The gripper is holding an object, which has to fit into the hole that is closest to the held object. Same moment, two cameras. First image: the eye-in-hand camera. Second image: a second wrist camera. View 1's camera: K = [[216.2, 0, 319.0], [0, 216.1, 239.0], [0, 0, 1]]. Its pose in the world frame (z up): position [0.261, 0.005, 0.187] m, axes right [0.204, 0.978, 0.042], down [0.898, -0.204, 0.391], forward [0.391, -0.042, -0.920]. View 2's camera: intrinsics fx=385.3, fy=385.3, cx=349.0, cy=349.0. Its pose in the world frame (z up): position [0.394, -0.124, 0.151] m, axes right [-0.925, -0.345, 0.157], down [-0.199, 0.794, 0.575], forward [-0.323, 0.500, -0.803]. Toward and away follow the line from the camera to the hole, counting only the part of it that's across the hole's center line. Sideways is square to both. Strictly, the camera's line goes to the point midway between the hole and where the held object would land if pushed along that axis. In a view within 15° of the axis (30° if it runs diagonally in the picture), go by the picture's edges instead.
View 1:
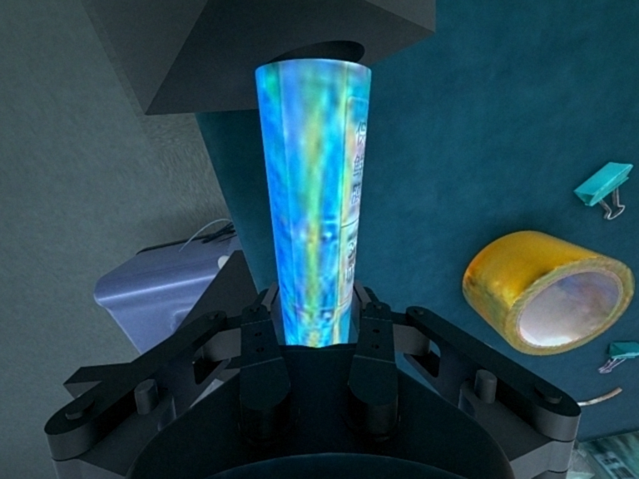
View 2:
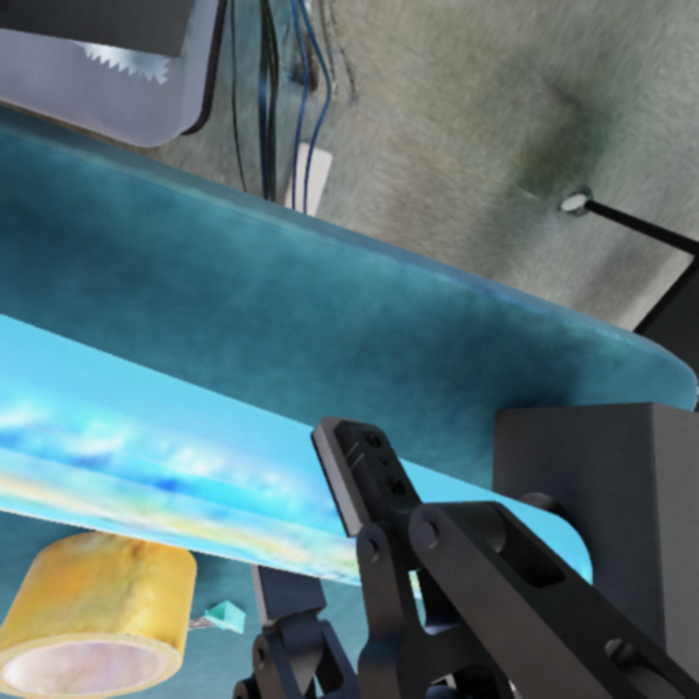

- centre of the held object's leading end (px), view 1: (313, 73)
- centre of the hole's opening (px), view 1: (309, 68)
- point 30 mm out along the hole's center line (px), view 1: (323, 141)
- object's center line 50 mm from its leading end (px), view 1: (315, 194)
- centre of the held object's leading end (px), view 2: (542, 564)
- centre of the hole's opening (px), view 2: (539, 545)
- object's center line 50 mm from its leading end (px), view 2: (462, 541)
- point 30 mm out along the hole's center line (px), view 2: (489, 542)
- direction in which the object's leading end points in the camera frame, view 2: [0.85, 0.39, 0.36]
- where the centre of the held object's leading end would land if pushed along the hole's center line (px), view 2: (550, 564)
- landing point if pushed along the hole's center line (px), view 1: (311, 60)
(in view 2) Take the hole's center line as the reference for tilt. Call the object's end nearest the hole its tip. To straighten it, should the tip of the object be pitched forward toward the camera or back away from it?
The tip should be pitched forward toward the camera.
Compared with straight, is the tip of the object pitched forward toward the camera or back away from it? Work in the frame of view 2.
The tip is pitched back away from the camera.
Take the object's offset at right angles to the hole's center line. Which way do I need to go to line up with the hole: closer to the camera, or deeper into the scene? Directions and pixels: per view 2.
Deeper into the scene.
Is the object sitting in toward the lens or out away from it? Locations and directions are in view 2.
in
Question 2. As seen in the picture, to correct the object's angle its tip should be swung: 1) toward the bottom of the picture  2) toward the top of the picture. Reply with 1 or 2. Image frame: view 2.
2
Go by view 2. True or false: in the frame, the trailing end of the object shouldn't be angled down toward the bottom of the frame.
False
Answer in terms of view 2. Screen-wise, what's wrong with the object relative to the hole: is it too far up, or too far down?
It's too far down on the screen.
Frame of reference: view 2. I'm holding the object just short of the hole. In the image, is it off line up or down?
down
